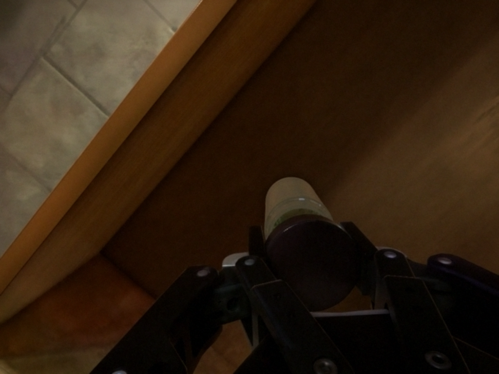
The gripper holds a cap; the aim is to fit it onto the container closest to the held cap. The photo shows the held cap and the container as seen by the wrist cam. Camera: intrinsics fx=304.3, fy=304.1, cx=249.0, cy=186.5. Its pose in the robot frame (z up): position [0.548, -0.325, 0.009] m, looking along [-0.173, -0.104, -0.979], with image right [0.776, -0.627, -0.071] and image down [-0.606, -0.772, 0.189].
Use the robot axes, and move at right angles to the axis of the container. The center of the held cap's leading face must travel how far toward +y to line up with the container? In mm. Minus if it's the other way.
2
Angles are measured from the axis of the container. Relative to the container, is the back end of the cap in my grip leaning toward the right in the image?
Yes
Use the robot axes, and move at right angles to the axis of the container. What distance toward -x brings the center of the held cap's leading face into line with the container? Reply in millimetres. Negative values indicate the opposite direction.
-1
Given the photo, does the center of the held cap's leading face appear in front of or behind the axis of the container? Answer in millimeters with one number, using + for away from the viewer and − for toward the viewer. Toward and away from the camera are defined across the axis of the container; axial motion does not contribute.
2
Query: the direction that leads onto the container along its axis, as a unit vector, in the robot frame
[0.00, 0.00, -1.00]
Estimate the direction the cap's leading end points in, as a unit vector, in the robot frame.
[-0.09, 0.02, -1.00]
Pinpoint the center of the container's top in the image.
(301, 238)
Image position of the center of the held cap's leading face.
(306, 257)
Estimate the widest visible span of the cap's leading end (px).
91 px
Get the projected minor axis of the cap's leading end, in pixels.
85 px
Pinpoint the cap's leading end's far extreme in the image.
(318, 298)
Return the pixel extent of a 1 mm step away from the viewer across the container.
1.7
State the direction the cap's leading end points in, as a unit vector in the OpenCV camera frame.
[-0.02, -0.15, 0.99]
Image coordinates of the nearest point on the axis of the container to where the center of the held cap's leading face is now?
(305, 254)
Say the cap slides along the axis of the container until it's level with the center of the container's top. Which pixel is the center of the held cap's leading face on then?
(302, 241)
